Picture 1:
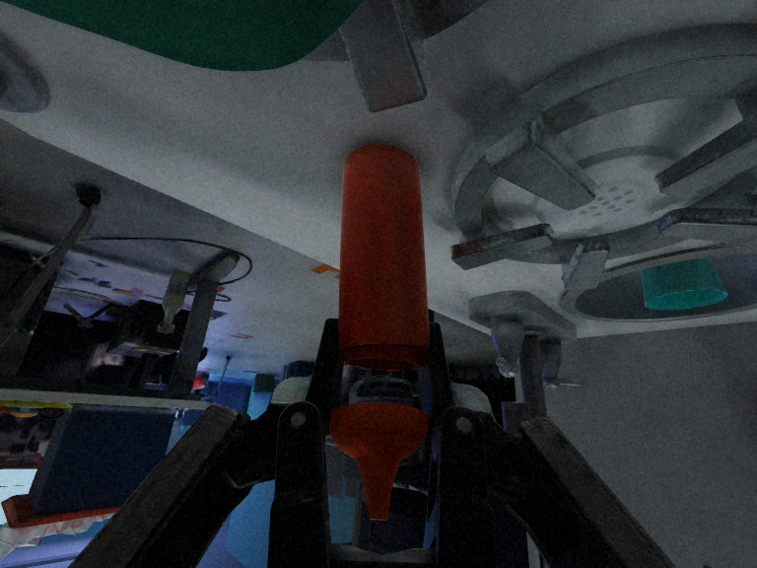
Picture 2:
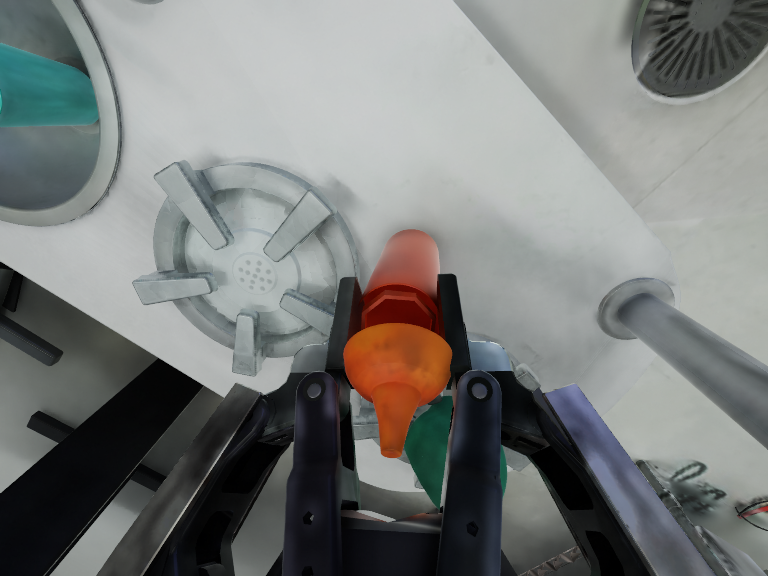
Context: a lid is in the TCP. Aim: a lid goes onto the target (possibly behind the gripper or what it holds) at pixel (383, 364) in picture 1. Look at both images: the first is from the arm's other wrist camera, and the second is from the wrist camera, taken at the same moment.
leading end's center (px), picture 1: (378, 417)
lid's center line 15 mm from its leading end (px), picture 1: (376, 465)
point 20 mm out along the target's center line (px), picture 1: (379, 423)
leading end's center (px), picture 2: (397, 359)
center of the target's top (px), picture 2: (397, 329)
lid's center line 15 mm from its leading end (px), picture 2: (397, 402)
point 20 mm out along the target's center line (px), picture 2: (395, 362)
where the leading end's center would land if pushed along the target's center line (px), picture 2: (399, 329)
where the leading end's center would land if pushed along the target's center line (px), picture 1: (381, 364)
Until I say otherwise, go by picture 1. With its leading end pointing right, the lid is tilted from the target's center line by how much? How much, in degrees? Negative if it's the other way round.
-1
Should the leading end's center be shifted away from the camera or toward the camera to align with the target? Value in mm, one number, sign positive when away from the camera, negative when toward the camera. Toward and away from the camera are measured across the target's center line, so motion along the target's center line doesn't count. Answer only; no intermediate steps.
0
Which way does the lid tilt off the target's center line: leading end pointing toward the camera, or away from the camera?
away
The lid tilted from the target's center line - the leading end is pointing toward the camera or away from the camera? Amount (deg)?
away, 16°
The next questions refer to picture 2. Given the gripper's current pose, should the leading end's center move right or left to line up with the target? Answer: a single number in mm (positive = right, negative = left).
-1
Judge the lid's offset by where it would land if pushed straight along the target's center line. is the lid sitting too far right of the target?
yes
